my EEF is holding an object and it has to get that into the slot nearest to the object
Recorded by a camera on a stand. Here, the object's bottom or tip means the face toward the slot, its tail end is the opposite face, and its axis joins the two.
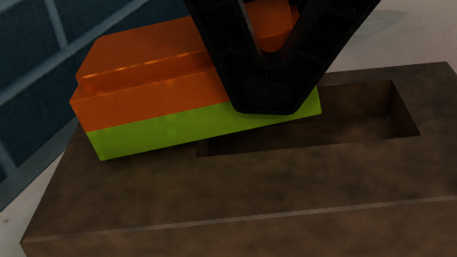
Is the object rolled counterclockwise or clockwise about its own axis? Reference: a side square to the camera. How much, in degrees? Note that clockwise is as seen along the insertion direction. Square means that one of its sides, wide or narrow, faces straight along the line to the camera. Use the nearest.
Clockwise, 13°

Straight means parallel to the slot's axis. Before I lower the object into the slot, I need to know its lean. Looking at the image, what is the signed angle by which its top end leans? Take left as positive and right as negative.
8°

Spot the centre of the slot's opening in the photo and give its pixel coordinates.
(302, 115)

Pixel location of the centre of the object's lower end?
(212, 107)

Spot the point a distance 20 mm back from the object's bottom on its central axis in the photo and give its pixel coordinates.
(191, 49)

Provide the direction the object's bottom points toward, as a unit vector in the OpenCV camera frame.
[0.21, 0.82, 0.54]

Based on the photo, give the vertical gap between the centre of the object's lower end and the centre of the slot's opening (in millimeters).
6 mm

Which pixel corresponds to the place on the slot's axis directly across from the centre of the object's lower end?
(301, 99)

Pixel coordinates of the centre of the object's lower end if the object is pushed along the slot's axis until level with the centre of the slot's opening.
(214, 123)
